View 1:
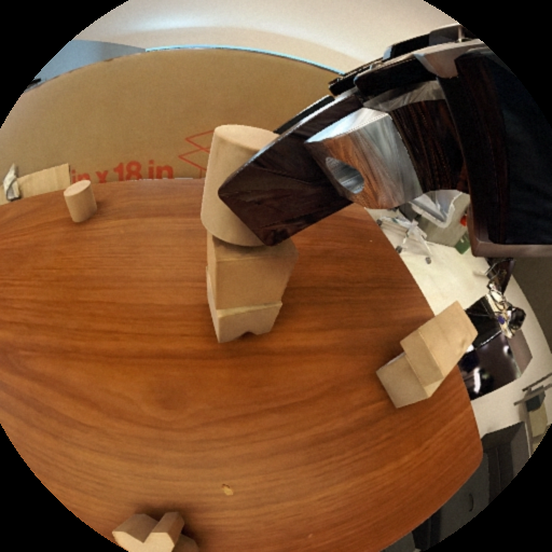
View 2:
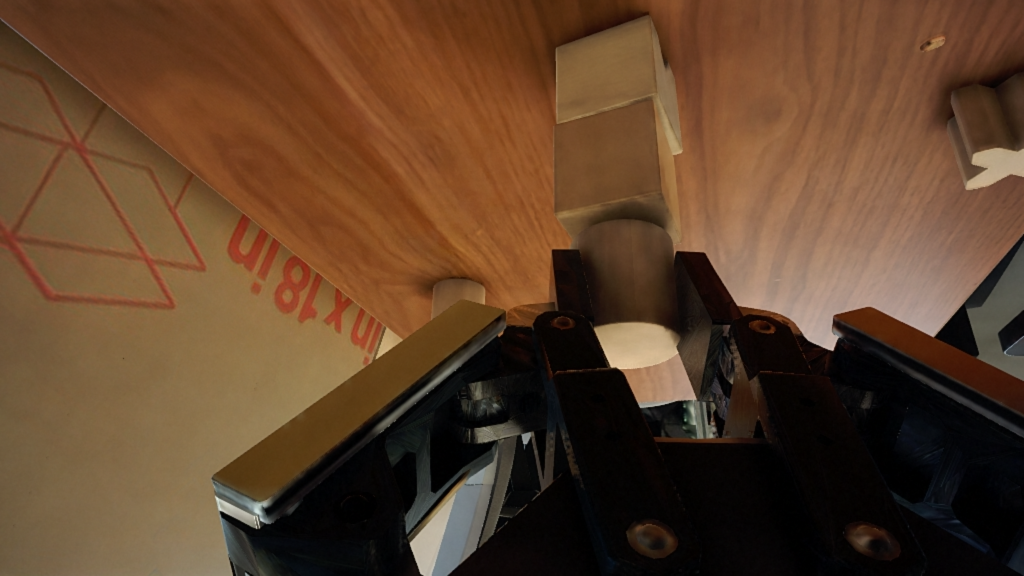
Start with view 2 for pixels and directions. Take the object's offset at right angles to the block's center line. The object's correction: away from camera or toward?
Toward the camera.
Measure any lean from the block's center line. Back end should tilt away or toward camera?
away
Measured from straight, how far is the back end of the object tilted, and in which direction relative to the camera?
6°, toward the camera
